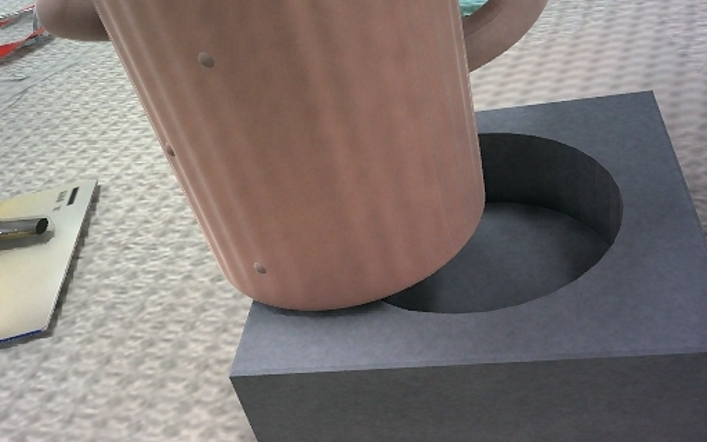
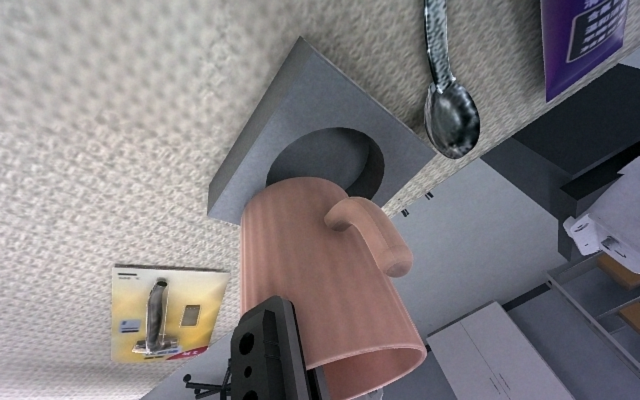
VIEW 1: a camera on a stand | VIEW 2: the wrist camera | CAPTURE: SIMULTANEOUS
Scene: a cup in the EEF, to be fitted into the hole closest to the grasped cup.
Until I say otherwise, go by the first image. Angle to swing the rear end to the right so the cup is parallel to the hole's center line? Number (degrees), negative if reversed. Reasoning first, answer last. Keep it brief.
Leading end at (349, 218)
50 mm back along its center line: (299, 51)
If it were straight, that would be at (304, 51)
The difference has a component of 5.9 px to the left
At about 4.21 px/mm, that's 5.9 / 4.21 = 1.4 mm
Its rear end leans asin(1.4 / 50) = 2° that way, so its leading end points to the right
Answer: 2
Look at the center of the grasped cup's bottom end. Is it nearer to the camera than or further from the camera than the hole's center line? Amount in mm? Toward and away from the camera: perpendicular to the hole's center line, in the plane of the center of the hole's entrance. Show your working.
The first image: leading end at (349, 218), hole at (468, 211)
The second image: leading end at (298, 219), hole at (327, 184)
Let g be the gap along the axis, d the offset away from the first image's camera, and s the offset to the right in the first image
s ≈ -31.8 mm
In the first image it looks 3.0 mm out along the axis: 0.8 g + 0.59 d + 0.06 s = 3.0
In the second image it looks 13.2 mm out along the axis: 0.67 g - 0.55 d - 0.5 s = 13.2
Solving: g = 1.3 mm, d = 6.5 mm
Answer: 6.5 mm further
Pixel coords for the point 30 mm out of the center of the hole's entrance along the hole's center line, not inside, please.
(454, 113)
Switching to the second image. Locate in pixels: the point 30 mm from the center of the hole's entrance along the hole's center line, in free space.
(342, 217)
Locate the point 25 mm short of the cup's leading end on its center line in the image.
(305, 248)
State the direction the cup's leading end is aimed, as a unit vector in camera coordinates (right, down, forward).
[-0.23, -0.67, 0.70]
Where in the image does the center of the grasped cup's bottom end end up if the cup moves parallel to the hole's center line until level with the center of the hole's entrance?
(297, 217)
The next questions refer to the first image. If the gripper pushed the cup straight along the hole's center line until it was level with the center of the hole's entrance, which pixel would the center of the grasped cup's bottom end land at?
(350, 221)
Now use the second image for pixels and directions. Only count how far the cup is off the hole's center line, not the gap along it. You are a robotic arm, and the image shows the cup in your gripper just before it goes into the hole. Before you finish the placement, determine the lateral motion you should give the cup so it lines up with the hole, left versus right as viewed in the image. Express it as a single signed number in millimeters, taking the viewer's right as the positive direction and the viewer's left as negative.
+25.7 mm
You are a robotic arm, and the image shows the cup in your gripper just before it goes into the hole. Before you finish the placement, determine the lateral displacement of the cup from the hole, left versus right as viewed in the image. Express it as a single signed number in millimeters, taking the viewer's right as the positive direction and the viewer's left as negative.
-25.7 mm
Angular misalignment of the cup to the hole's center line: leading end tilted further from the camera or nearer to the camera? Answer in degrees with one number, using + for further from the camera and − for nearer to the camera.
-1
